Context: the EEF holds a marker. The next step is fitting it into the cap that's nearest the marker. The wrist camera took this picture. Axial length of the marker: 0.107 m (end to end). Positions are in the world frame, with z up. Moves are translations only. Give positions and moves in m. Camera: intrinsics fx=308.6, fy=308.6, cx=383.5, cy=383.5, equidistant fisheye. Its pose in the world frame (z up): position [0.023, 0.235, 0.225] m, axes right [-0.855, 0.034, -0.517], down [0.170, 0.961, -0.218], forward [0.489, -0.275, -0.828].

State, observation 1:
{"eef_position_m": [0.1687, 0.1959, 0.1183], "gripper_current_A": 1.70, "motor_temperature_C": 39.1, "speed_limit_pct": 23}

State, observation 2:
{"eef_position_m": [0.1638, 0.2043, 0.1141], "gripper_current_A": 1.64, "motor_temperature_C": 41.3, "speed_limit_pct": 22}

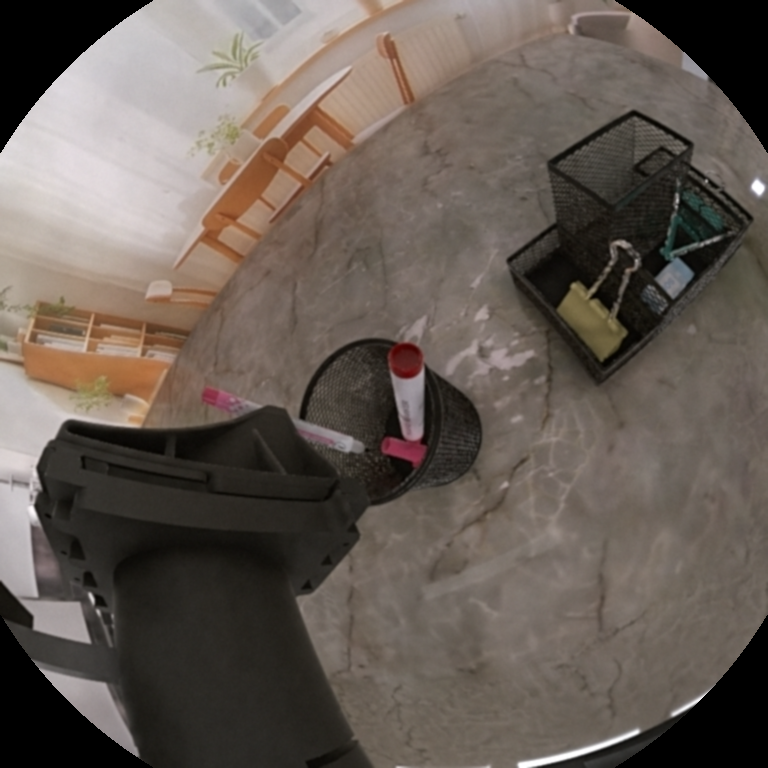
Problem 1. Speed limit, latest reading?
22%
